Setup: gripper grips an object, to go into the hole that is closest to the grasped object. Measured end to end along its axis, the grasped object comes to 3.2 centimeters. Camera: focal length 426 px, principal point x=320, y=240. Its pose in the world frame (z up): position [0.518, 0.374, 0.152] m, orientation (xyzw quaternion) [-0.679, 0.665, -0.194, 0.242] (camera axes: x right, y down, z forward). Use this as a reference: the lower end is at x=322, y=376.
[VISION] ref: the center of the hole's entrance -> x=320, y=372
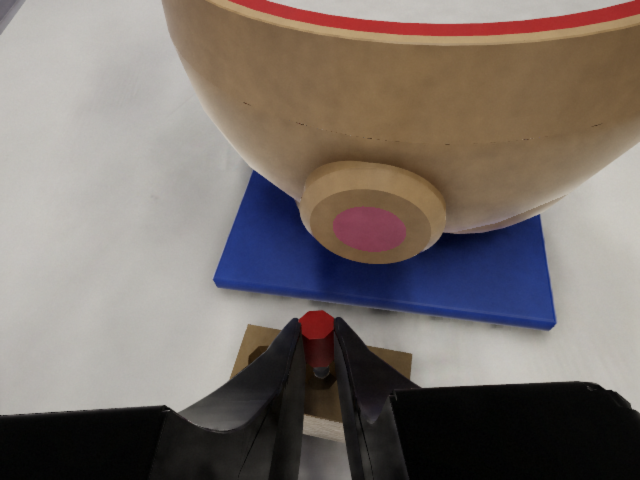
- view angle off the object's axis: 32 degrees
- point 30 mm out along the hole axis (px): x=315, y=341
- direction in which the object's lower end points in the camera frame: [0.07, 0.76, 0.65]
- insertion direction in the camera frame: [0.06, 0.59, 0.81]
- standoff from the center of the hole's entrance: 0.8 mm
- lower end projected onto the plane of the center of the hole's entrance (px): x=322, y=376

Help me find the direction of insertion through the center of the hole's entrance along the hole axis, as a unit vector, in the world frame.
[0.00, 0.00, -1.00]

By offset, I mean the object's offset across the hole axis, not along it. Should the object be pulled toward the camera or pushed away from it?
pushed

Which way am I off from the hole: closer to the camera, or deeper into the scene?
Closer to the camera.

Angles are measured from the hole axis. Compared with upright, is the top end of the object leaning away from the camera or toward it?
away

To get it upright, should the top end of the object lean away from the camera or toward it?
toward

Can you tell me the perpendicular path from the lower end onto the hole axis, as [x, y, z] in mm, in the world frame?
[1.7, 0.7, 0.0]

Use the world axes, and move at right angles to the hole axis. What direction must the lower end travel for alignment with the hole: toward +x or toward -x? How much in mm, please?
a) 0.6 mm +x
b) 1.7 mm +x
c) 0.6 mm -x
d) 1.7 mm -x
b

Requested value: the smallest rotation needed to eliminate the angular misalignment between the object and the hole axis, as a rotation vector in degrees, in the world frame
[1, -13, 0]
